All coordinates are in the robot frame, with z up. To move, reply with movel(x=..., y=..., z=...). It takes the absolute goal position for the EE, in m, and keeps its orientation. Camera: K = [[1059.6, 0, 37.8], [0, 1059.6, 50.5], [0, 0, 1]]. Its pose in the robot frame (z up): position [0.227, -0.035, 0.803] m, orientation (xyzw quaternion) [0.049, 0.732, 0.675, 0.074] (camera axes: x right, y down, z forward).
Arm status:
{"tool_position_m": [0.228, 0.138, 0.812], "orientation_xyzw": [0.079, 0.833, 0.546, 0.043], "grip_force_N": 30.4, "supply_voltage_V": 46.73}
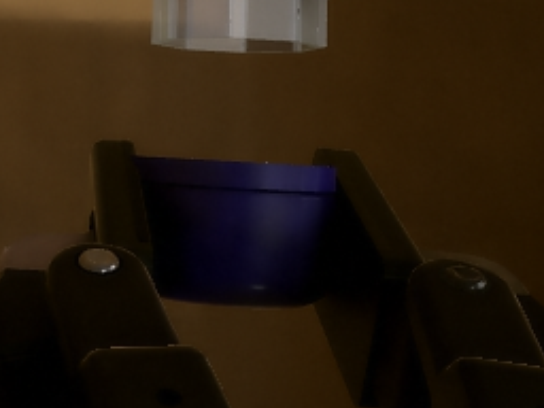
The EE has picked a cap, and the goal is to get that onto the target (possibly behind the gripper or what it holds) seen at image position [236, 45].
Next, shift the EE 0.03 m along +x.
movel(x=0.258, y=0.138, z=0.812)
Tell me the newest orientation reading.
[0.079, 0.833, 0.546, 0.043]
